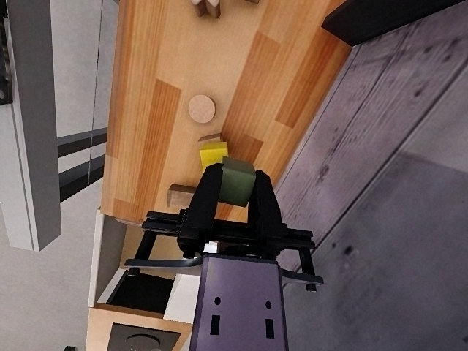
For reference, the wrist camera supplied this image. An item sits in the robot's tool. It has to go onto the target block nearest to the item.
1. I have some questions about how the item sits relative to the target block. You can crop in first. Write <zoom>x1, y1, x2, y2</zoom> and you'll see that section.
<zoom>170, 120, 280, 230</zoom>
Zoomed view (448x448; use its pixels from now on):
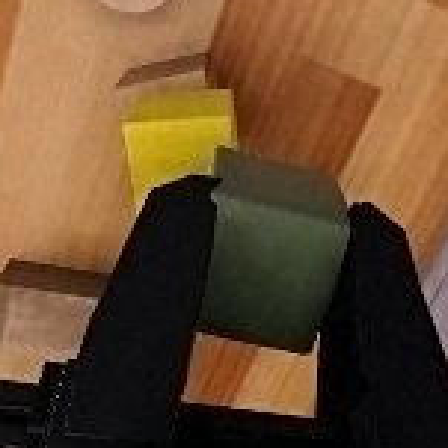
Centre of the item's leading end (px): (259, 218)
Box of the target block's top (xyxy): [120, 114, 242, 226]
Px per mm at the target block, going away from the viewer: 3.7
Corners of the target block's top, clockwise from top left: (120, 123), (232, 114), (242, 217), (137, 226)
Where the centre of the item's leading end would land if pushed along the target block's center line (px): (255, 169)
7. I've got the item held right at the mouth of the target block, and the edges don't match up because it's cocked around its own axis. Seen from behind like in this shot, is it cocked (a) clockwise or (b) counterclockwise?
a
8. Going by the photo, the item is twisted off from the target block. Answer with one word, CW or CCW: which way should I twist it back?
CCW
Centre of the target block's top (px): (183, 172)
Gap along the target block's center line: 30.7 mm
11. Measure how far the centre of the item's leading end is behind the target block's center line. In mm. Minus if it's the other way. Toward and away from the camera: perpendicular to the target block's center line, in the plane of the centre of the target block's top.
-2.0
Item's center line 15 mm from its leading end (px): (261, 250)
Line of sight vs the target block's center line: 21 deg
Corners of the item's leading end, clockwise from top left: (215, 141), (338, 174), (298, 288), (183, 260)
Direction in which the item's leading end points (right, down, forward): [-0.03, -0.42, 0.91]
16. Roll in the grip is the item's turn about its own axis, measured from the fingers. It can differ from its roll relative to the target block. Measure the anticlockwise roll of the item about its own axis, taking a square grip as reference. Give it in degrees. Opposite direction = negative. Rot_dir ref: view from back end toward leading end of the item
-6
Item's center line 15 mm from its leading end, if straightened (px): (261, 250)
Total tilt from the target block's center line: 1 deg
